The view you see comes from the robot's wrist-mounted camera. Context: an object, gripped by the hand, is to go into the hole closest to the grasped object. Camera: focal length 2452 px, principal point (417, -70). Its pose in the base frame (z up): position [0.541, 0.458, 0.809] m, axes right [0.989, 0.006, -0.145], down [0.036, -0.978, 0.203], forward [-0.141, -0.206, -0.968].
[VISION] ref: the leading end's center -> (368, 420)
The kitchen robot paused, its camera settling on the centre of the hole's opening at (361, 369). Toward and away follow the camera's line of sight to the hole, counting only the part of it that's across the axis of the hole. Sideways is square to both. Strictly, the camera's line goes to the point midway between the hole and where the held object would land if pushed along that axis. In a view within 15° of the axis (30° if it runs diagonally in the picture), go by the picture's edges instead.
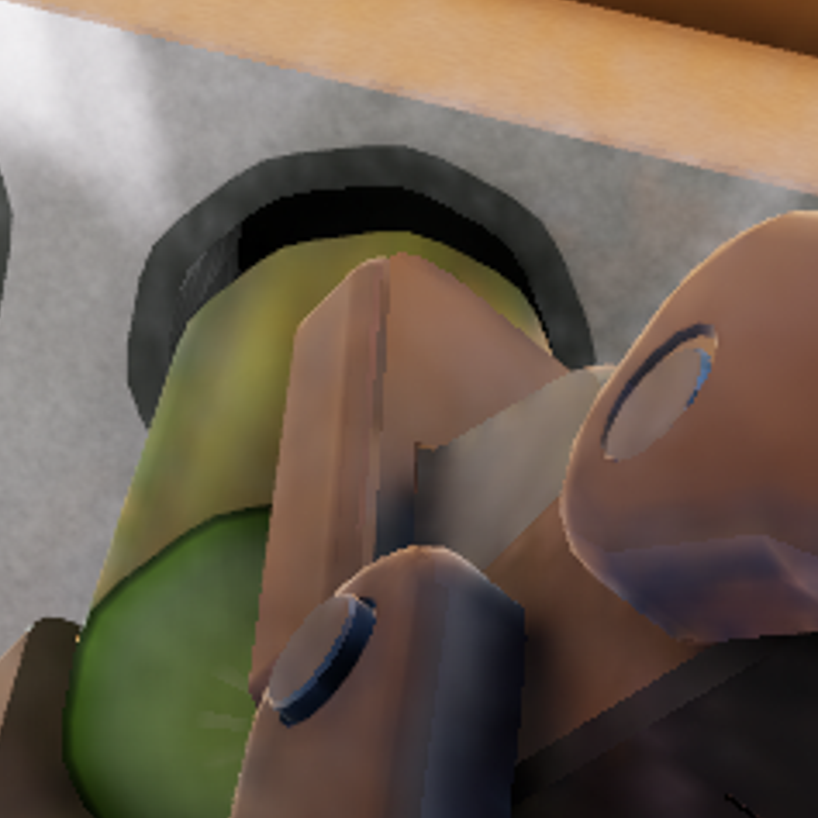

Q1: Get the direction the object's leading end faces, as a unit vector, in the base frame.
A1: [-0.11, 0.01, -0.99]
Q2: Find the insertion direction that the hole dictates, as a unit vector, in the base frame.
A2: [0.00, 0.00, -1.00]
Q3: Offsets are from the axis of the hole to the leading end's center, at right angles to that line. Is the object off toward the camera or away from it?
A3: toward
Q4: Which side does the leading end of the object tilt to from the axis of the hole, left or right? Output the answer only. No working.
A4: left
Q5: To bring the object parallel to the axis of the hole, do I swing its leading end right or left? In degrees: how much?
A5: right, 6.2°
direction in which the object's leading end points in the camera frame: [0.03, -0.22, 0.98]
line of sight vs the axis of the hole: 24.0°
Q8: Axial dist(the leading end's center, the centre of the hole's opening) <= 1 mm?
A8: no
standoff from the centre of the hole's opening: 8.8 mm
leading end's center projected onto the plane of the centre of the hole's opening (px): (388, 371)
